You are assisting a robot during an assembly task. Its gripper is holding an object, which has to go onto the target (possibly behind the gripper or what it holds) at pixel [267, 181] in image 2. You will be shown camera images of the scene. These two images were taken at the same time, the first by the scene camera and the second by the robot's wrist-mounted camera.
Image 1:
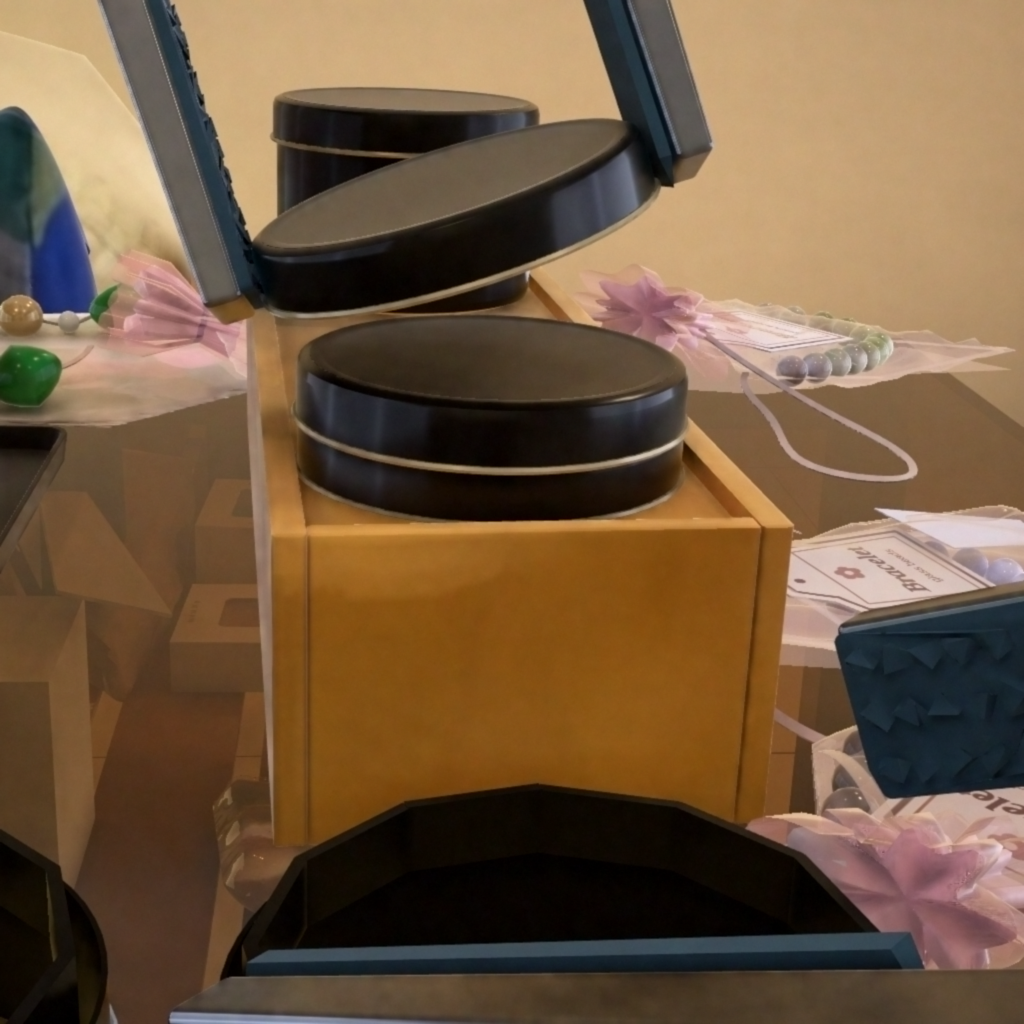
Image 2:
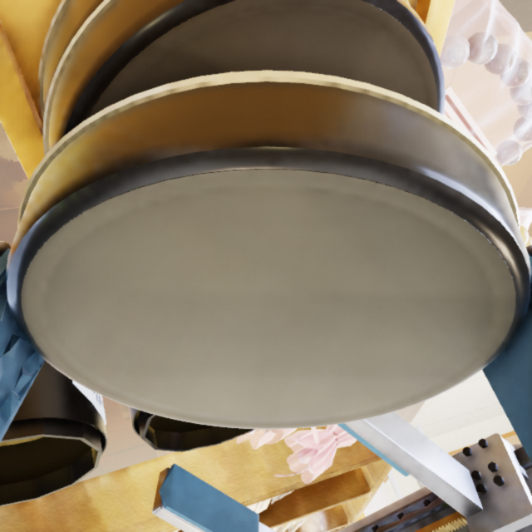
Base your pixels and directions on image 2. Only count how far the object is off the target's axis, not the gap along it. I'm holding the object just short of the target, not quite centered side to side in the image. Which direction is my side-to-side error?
Leftward.
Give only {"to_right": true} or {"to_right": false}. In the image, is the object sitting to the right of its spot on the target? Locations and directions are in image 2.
{"to_right": false}
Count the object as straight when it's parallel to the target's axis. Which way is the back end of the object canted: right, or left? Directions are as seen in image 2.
It's canted left.
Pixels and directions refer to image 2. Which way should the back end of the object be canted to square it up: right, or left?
It should be canted right.
